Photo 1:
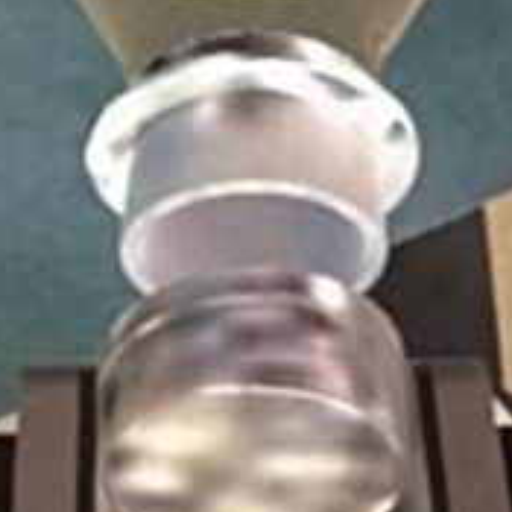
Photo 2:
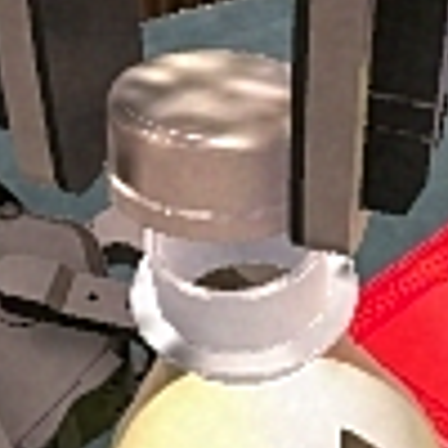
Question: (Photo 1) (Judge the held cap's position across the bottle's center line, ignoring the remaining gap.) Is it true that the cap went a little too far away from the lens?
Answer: Yes
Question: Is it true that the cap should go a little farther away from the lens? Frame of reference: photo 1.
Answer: No
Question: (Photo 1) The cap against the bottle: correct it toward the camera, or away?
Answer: toward the camera
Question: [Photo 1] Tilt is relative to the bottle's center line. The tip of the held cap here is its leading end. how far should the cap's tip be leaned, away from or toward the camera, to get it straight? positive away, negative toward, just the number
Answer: -12°
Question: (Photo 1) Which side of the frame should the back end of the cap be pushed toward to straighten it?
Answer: Left
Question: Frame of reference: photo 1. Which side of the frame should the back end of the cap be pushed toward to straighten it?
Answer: Left
